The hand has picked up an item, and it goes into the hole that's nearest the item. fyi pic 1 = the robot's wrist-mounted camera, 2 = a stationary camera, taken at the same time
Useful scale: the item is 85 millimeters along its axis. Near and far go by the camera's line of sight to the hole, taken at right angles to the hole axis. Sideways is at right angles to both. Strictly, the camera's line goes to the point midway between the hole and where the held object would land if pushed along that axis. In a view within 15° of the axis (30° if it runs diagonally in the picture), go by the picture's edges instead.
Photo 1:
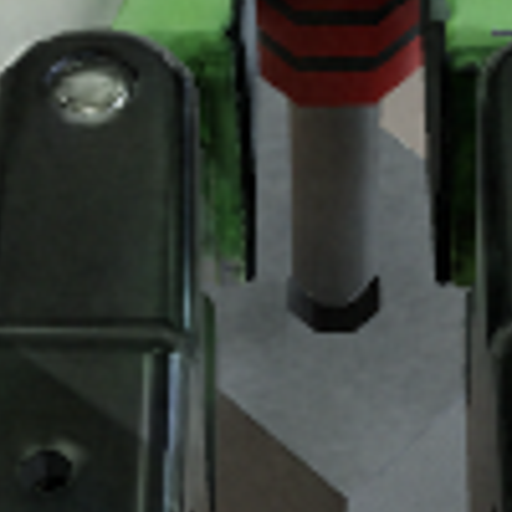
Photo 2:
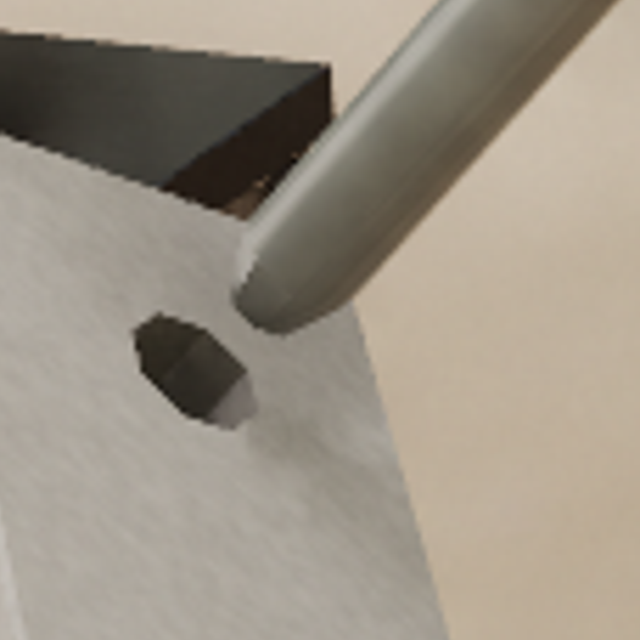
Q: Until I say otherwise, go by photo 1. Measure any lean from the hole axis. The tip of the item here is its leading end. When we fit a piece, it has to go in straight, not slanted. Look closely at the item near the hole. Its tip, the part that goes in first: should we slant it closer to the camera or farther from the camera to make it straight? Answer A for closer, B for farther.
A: B
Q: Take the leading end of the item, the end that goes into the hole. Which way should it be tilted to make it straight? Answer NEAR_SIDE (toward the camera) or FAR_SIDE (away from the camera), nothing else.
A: FAR_SIDE
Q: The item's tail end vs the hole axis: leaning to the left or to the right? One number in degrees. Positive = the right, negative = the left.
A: -1
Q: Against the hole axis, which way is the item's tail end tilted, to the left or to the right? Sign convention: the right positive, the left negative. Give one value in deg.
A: -1
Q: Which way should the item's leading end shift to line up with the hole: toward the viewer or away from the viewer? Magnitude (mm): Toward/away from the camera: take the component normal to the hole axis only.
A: Away, 2 mm
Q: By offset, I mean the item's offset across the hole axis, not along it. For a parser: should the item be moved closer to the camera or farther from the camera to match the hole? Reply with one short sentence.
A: It should be moved farther from the camera.
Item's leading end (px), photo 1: [334, 287]
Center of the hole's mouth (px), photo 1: [334, 294]
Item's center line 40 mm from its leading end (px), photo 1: [335, 45]
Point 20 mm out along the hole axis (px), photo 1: [339, 194]
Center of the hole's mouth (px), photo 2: [195, 371]
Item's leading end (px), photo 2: [260, 308]
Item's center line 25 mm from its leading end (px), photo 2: [487, 48]
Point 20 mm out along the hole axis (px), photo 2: [372, 161]
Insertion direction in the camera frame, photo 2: [-0.50, 0.61, 0.62]
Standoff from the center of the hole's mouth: 5 mm
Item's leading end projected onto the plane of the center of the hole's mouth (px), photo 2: [213, 363]
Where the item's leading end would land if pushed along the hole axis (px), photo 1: [332, 313]
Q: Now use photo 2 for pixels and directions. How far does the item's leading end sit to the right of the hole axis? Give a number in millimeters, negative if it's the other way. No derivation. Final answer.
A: 1
